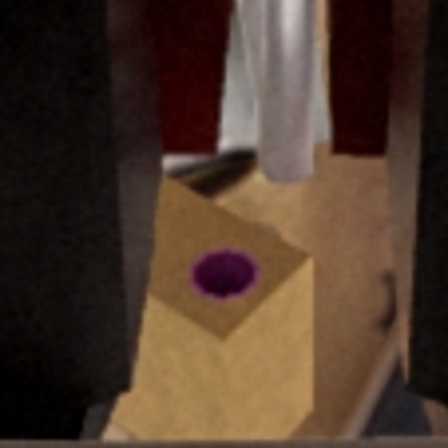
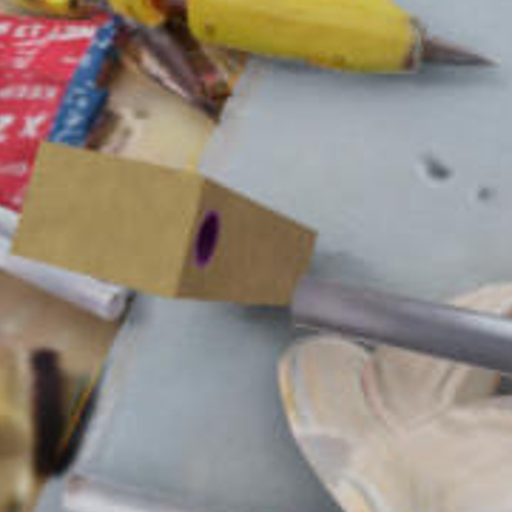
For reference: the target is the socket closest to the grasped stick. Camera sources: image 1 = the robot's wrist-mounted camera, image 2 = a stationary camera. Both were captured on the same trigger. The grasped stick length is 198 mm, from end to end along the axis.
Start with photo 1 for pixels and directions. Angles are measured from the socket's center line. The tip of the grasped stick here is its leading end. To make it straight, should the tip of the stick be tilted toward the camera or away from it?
The tip should be tilted 3.4° toward the camera.
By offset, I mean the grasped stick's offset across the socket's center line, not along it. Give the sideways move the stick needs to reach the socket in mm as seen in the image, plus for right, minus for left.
-8.3 mm
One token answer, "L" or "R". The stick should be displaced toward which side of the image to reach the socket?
L
